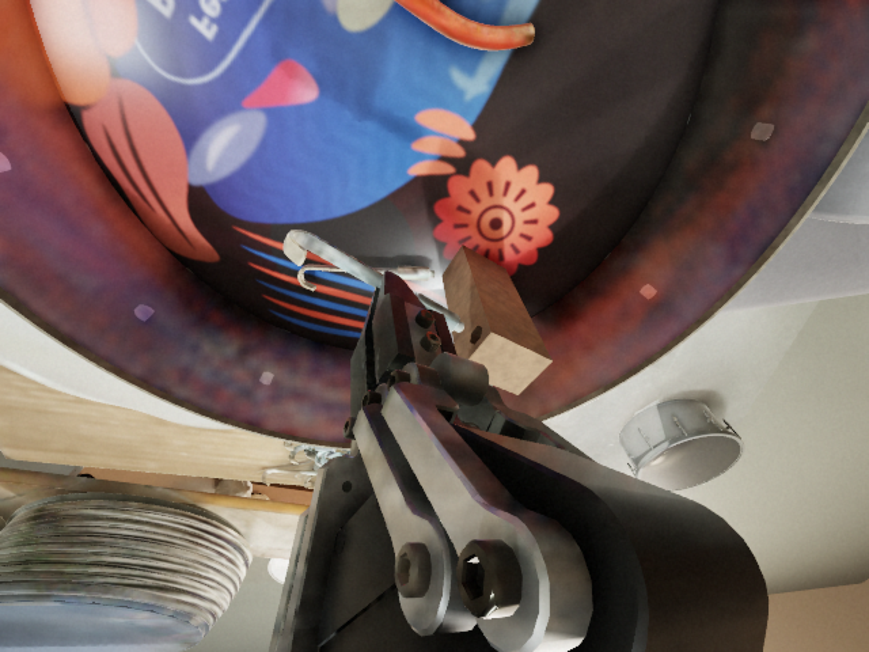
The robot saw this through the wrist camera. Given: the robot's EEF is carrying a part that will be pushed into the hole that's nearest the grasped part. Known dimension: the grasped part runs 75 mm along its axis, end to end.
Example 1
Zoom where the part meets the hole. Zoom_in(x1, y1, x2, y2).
zoom_in(400, 260, 540, 400)
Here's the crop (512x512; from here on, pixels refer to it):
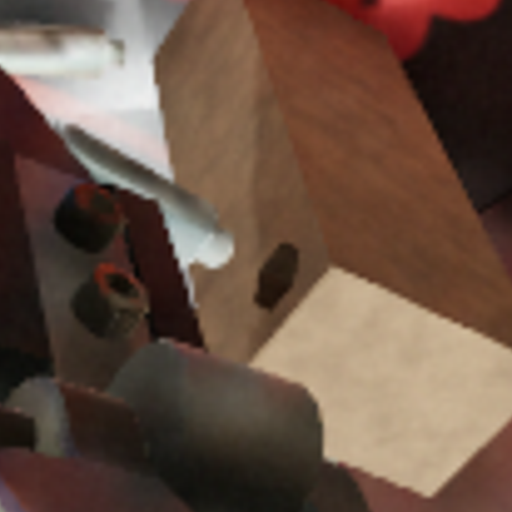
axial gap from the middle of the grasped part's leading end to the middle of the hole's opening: 10 mm
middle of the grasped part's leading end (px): (227, 253)
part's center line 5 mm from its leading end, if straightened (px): (190, 236)
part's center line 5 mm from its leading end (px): (190, 232)
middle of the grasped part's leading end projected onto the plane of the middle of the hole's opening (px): (299, 286)
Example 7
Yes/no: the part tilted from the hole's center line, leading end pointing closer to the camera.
yes
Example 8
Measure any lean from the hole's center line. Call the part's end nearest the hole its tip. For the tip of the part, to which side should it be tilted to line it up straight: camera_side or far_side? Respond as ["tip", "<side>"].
["tip", "far_side"]
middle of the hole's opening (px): (276, 276)
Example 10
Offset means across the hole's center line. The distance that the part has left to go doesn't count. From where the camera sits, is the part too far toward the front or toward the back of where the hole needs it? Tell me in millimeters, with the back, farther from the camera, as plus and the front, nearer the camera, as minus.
-6 mm
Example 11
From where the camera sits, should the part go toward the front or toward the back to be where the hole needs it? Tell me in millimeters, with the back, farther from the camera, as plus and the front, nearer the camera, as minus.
+6 mm
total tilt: 9 degrees
